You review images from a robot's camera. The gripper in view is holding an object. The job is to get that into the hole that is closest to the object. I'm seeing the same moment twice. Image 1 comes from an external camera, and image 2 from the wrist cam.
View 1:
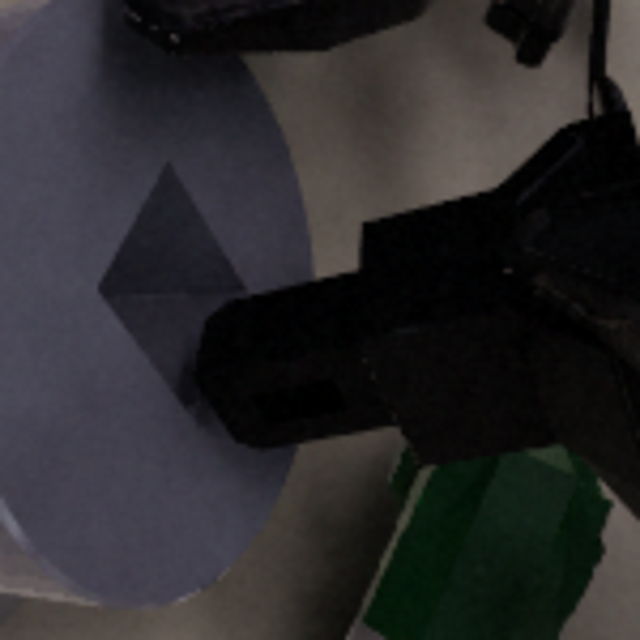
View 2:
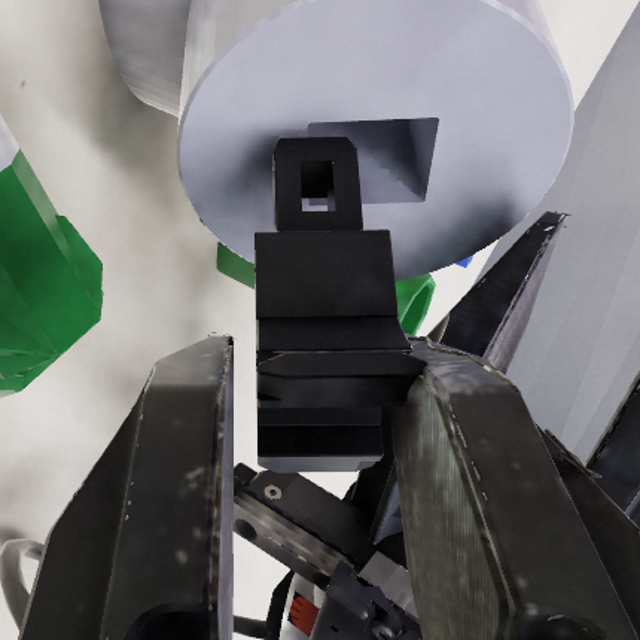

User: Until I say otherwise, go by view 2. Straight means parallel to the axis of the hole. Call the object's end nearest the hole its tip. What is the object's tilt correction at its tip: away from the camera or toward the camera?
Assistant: The tip needs 13° away from the camera.
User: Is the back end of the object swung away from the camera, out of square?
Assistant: Yes
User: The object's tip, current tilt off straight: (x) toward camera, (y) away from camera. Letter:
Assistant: x
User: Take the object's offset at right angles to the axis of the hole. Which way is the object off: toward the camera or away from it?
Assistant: Toward the camera, 5.4 mm.
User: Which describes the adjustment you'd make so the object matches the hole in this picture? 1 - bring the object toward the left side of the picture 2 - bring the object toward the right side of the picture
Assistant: 2
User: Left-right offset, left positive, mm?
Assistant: 8.4 mm
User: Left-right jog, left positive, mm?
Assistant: -8.4 mm
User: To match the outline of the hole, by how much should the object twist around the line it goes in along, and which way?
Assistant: Anticlockwise, 2°.
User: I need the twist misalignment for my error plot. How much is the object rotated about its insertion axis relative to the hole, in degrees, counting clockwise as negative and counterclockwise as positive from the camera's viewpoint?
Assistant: -2°
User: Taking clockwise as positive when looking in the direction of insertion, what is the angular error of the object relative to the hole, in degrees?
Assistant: 2°
